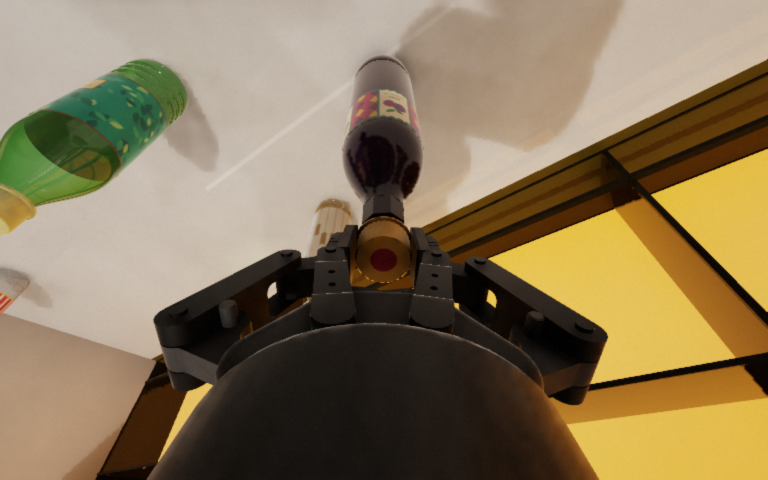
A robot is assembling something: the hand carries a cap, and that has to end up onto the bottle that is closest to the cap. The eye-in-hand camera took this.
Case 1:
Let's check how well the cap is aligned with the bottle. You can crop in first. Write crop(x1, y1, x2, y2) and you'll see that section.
crop(330, 190, 430, 290)
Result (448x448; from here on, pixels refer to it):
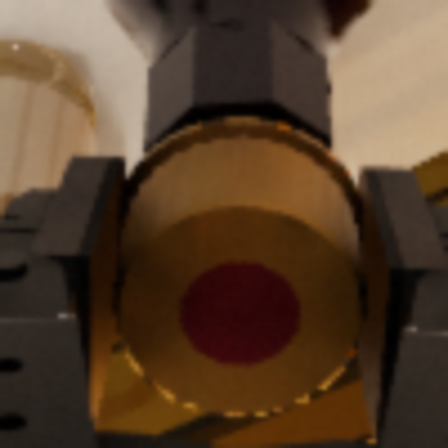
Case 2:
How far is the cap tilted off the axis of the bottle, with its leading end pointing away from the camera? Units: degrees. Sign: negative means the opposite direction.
+20
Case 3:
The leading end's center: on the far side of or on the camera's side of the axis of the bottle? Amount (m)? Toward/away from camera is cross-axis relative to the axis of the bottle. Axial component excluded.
0.0039 m to the far side
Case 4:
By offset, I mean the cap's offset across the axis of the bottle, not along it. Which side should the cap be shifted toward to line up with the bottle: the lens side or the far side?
the lens side
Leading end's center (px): (239, 235)
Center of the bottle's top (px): (240, 173)
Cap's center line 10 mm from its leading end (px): (239, 273)
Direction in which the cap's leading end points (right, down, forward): [0.00, -0.45, 0.89]
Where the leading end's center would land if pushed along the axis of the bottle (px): (239, 194)
